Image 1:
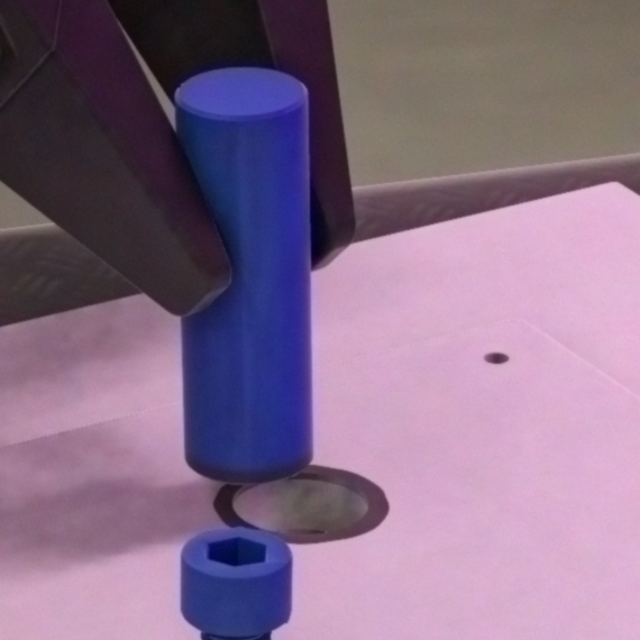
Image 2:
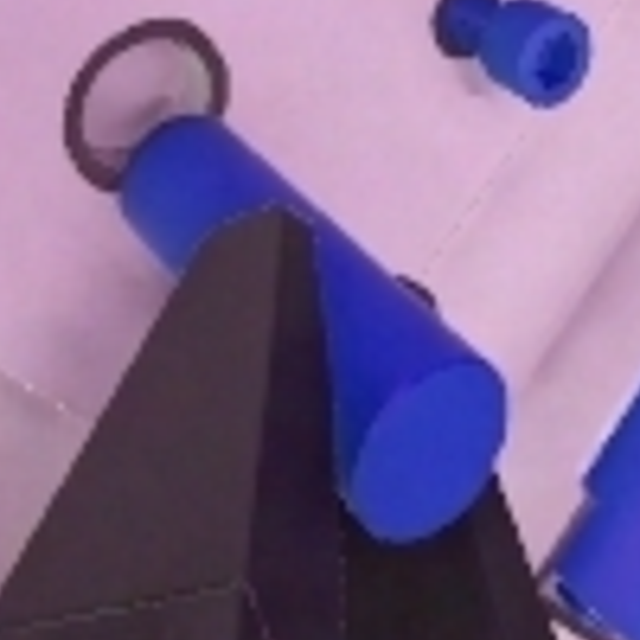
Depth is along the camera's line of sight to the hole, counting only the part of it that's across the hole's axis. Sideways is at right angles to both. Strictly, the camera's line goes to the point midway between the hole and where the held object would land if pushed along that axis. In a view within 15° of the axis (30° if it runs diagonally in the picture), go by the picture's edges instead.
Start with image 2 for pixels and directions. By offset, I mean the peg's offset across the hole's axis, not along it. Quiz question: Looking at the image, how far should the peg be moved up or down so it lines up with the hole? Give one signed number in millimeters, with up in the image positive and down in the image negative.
+3.1 mm
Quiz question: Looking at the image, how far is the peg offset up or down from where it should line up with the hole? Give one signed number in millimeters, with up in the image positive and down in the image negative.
-3.1 mm
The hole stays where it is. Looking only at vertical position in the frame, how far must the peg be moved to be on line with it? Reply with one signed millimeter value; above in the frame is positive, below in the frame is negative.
+3.1 mm
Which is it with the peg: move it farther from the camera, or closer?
Move it closer to the camera, 5.7 mm.
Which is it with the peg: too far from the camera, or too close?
Too far from the camera, 5.7 mm.
